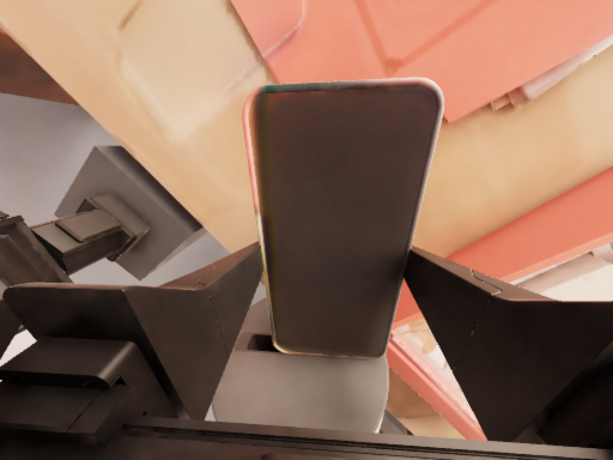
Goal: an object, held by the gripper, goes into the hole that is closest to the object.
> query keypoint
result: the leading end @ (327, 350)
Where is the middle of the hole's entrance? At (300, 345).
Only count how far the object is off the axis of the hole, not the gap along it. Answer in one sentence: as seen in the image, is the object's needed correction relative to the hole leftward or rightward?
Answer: Its needed correction is leftward.

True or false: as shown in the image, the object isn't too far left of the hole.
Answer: True

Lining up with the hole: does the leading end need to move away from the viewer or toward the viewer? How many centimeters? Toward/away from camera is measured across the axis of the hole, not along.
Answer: away, 0.5 cm

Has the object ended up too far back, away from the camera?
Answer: No

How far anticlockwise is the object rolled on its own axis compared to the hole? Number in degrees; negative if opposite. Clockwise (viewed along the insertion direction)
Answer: 1

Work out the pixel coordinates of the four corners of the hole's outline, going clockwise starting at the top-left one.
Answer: (251, 334), (353, 340), (355, 358), (245, 349)

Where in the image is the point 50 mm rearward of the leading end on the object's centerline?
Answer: (329, 298)

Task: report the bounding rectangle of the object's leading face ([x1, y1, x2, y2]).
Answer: [281, 341, 376, 361]

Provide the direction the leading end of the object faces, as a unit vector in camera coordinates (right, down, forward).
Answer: [0.02, 0.92, 0.40]

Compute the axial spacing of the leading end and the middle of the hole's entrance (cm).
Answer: 0.0 cm

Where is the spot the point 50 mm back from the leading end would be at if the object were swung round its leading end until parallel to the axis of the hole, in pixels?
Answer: (329, 299)

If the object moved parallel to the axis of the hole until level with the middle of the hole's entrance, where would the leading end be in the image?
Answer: (327, 351)

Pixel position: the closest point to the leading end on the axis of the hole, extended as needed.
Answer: (300, 344)
